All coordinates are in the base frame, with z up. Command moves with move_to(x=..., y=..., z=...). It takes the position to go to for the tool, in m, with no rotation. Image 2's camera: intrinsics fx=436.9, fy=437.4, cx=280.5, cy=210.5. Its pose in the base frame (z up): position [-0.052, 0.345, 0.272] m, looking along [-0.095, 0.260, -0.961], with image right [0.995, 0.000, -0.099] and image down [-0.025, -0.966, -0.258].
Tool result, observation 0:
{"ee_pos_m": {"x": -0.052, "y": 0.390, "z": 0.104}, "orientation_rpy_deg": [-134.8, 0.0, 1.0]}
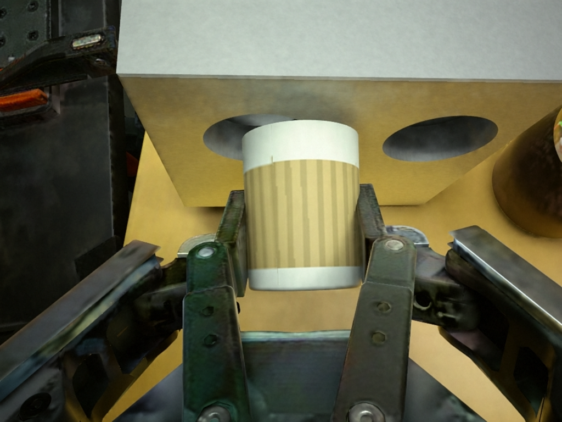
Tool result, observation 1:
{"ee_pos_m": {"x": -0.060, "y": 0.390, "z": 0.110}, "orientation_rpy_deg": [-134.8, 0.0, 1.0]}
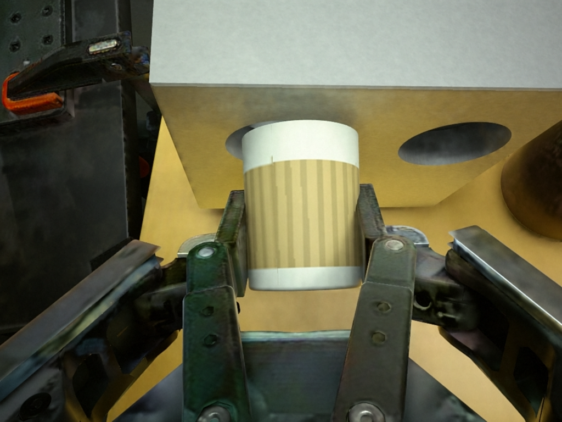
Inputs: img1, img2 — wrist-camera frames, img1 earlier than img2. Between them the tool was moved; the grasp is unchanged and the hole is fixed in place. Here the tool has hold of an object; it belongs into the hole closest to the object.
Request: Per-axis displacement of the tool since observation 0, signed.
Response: {"x": -0.008, "y": 0.000, "z": 0.006}
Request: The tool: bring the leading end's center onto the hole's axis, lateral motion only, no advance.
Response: move_to(x=-0.068, y=0.390, z=0.097)
